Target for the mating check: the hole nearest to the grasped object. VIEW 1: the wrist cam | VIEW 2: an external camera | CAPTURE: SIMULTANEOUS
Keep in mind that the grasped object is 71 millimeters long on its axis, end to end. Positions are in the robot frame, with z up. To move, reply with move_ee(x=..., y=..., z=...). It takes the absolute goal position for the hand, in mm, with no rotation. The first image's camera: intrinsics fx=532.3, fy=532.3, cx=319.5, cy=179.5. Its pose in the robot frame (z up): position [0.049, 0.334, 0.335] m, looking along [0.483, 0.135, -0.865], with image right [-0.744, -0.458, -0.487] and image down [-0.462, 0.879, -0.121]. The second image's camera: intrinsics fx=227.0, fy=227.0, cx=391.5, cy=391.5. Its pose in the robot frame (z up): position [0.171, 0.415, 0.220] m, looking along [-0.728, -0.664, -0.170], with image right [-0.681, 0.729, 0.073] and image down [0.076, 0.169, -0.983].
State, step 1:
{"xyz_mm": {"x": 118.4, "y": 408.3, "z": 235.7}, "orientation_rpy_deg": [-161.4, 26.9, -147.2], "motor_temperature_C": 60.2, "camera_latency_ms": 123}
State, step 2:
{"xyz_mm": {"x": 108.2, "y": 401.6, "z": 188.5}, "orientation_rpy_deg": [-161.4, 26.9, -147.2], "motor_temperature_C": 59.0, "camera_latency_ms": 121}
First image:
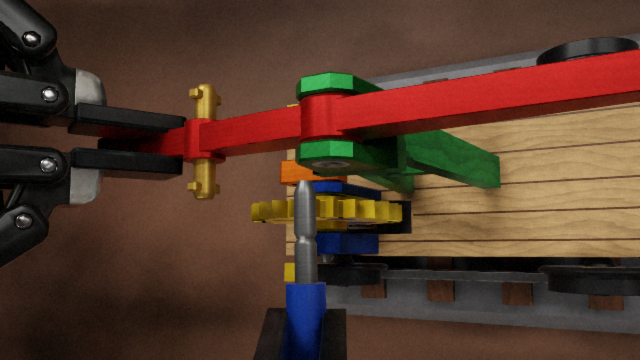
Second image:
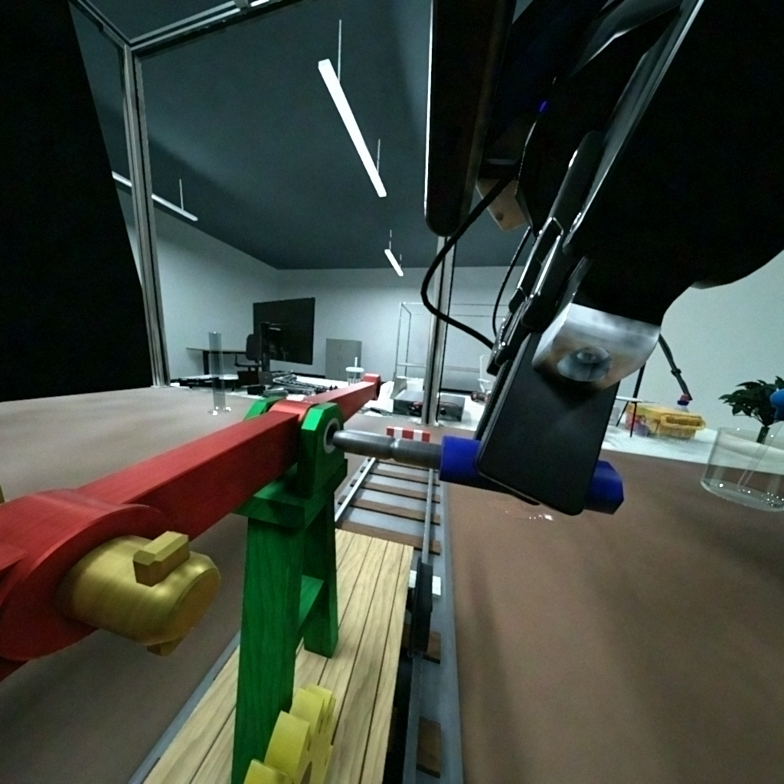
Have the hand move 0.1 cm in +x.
move_ee(x=109.2, y=401.6, z=188.5)
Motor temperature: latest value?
59.0 C
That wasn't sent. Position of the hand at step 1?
{"x": 118.4, "y": 408.3, "z": 235.7}
